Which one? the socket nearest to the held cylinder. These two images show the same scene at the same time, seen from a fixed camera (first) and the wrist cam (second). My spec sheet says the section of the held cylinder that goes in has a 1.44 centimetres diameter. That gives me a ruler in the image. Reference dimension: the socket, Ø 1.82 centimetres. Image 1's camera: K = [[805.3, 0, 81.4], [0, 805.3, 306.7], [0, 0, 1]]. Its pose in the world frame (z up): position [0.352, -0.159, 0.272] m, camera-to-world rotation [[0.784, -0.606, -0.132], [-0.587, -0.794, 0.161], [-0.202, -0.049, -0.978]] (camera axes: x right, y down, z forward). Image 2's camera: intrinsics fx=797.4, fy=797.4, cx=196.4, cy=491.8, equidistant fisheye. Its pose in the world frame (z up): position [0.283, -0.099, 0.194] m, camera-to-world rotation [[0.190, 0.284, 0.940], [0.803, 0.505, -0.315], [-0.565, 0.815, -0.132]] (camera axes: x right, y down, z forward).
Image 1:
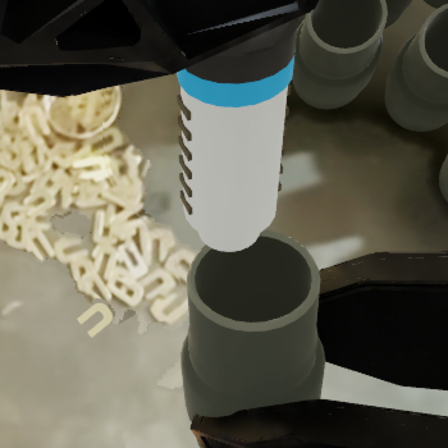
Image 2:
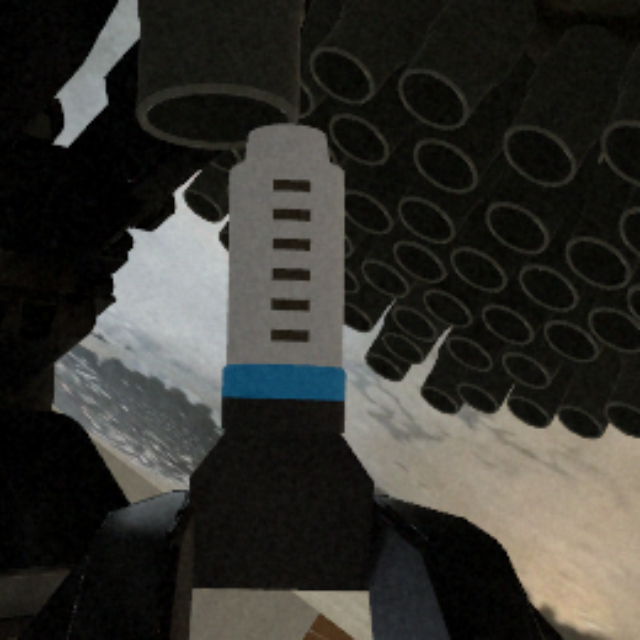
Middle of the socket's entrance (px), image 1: (252, 275)
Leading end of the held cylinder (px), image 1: (228, 229)
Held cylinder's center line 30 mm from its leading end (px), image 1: (234, 74)
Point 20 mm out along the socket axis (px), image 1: (251, 184)
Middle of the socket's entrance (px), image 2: (217, 122)
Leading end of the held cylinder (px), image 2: (287, 136)
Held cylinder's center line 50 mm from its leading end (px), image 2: (280, 525)
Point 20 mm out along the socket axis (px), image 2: (212, 269)
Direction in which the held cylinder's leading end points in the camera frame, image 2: [0.02, -0.99, -0.12]
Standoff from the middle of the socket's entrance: 1.8 mm
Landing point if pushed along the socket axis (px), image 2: (287, 123)
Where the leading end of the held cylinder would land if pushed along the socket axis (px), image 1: (229, 237)
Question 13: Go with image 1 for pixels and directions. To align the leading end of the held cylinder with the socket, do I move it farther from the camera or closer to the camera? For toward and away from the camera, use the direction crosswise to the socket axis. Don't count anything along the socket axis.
Closer
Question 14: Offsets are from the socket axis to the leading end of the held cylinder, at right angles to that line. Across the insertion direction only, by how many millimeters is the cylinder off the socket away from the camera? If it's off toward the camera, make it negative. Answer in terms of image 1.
+8.4 mm
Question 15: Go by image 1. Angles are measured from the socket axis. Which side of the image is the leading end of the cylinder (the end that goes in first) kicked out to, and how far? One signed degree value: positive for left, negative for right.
3°
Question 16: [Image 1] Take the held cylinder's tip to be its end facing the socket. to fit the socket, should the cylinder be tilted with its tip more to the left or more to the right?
right
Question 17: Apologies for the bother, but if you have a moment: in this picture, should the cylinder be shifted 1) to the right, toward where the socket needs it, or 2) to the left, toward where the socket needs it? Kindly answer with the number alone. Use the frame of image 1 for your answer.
1
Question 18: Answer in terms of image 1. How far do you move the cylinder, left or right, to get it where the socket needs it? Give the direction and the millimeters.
3.5 mm right
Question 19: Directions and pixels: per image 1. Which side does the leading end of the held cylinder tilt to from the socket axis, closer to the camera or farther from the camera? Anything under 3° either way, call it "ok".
ok
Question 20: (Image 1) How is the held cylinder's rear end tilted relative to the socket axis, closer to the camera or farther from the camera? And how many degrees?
Farther, 2°
